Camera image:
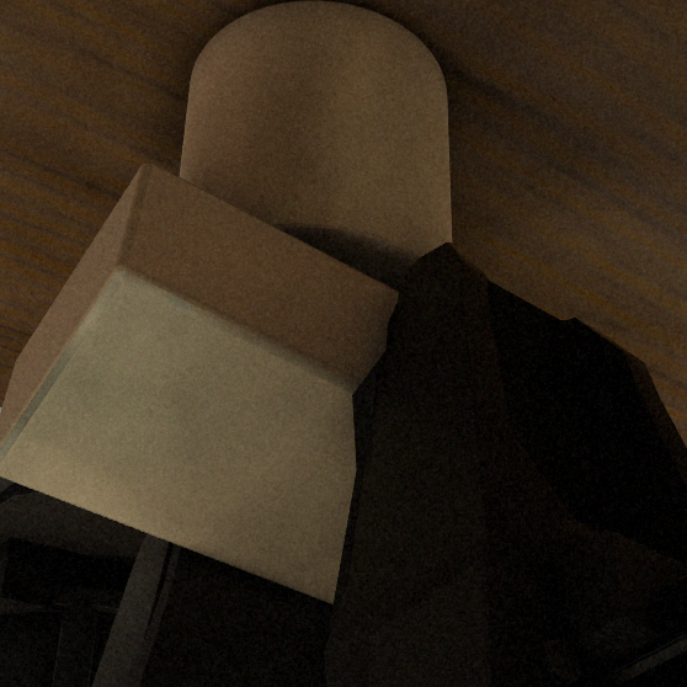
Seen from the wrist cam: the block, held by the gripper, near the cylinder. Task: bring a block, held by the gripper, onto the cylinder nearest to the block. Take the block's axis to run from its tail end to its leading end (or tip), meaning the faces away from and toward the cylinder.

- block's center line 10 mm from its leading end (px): (344, 474)
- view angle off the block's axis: 48°
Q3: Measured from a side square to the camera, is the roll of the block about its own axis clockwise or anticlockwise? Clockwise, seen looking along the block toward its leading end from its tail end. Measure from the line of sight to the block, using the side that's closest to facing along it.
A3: clockwise
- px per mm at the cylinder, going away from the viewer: 5.3
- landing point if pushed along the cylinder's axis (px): (349, 337)
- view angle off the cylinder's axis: 57°
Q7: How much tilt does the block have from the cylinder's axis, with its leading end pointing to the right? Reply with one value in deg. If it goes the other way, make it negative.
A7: 1
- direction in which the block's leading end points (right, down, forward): [0.07, -0.76, 0.65]
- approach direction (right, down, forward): [0.05, -0.89, 0.46]
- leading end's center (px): (347, 398)
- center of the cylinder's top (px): (310, 316)
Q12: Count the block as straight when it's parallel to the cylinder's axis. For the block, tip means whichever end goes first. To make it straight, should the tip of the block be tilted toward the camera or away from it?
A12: The tip should be tilted 13° toward the camera.
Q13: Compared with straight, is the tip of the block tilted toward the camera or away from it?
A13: The tip is tilted 13° away from the camera.
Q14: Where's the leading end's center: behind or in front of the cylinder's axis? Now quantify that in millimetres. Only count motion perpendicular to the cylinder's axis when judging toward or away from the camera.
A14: 4 mm behind
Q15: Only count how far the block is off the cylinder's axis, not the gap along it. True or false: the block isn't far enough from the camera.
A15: False
